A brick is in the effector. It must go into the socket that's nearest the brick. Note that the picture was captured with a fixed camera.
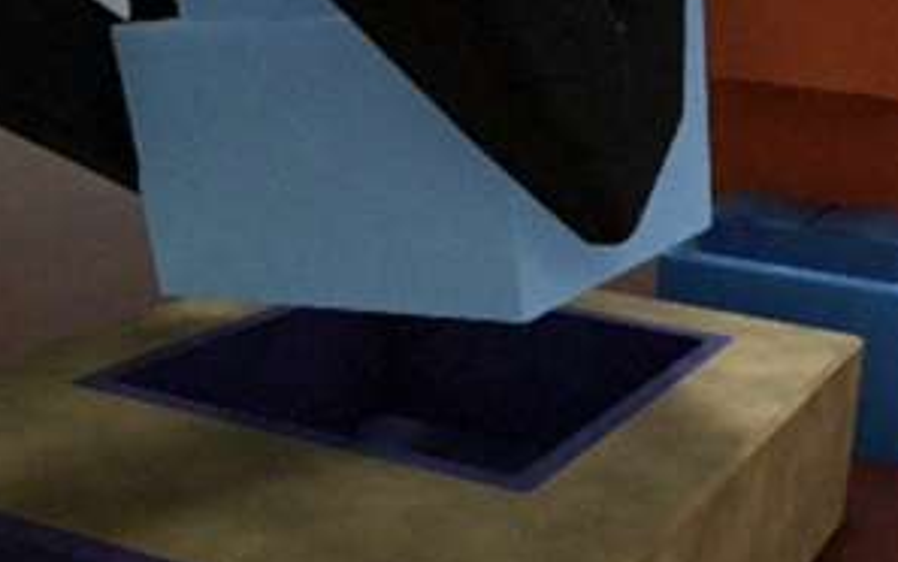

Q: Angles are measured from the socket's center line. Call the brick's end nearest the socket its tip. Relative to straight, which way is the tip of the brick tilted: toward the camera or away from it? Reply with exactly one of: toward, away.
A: toward
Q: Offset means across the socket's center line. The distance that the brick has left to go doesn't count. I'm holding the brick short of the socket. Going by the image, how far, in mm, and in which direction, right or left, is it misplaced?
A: 2 mm, right
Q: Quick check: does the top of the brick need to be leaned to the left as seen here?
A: No.
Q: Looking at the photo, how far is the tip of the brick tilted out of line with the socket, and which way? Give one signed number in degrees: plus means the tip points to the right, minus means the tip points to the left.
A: 6°
